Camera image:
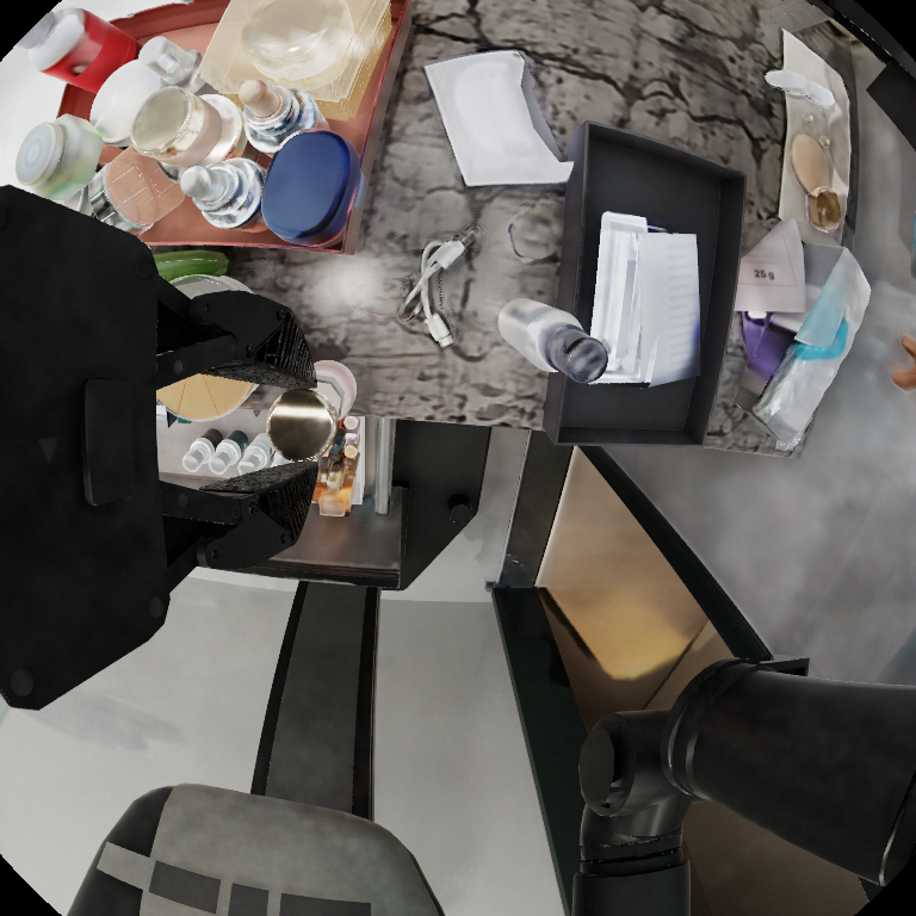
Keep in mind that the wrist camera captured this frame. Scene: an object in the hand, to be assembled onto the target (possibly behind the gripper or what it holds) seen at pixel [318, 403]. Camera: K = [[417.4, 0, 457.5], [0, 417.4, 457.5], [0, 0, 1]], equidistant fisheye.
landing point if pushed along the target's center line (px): x=318, y=404
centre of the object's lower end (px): x=305, y=425
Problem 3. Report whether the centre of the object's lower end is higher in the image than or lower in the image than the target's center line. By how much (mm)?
lower, 1.0 mm
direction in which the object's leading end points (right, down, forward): [-0.12, -0.09, 0.99]
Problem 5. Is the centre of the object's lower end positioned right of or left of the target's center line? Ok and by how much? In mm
left, 0.2 mm
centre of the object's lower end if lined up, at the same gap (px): x=305, y=423
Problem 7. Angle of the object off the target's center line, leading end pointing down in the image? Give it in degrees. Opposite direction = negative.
21
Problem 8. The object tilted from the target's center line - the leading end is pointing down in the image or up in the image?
down
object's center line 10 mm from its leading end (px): x=300, y=425
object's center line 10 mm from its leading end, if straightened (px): x=300, y=433
